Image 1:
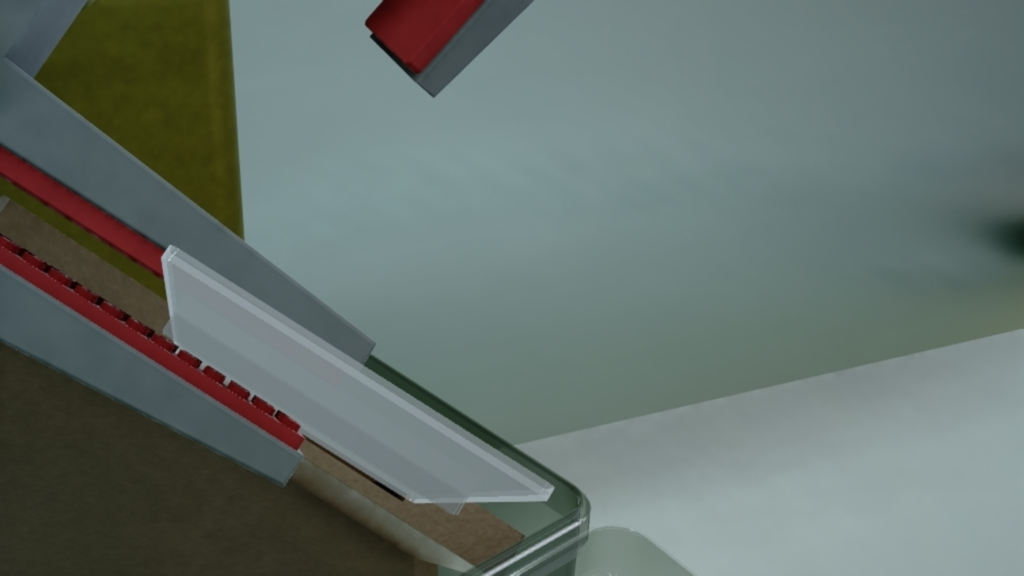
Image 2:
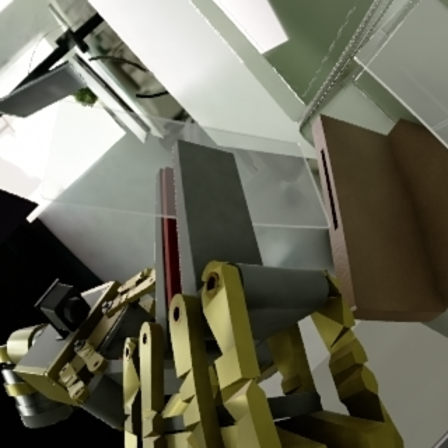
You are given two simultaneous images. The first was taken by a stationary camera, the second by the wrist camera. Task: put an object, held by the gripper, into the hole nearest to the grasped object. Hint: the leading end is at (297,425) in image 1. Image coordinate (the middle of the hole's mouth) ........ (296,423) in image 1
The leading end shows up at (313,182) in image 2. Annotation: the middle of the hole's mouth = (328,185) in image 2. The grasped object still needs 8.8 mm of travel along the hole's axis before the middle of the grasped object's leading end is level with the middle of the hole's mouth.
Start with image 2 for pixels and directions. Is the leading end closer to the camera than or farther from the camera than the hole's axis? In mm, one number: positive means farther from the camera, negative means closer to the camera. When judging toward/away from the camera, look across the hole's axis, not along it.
-2.2
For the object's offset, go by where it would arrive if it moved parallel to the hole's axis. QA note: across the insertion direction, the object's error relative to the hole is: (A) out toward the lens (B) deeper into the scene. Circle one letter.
A
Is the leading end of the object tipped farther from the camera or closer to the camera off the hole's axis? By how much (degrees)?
farther, 12°
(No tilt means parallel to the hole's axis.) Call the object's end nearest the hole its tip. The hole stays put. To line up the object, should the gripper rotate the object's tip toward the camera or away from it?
Rotate the tip 12° toward the camera.
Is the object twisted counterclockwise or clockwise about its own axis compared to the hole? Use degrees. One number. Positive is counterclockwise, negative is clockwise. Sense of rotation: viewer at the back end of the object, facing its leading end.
-1
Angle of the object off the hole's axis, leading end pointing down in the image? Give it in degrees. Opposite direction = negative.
-7
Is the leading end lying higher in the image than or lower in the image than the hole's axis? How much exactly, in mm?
lower, 0.4 mm
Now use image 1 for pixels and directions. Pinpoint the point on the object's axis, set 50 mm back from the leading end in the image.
(319,408)
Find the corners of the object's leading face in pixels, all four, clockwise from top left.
(180,346), (418,495), (413,503), (175,354)
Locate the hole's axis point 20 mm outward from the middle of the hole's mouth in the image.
(330,427)
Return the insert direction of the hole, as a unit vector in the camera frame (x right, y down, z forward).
[-0.40, 0.05, 0.92]
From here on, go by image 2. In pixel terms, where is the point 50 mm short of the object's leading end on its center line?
(209,169)
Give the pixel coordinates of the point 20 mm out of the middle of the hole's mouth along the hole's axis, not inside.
(290,175)
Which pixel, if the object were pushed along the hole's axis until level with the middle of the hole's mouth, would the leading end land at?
(330,187)
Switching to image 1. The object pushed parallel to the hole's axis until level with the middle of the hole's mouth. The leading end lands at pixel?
(283,424)
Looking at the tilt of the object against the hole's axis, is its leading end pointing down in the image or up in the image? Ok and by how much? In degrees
down, 3°
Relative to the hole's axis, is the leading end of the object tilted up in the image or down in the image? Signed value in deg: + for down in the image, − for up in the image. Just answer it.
3
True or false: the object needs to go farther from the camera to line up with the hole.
True
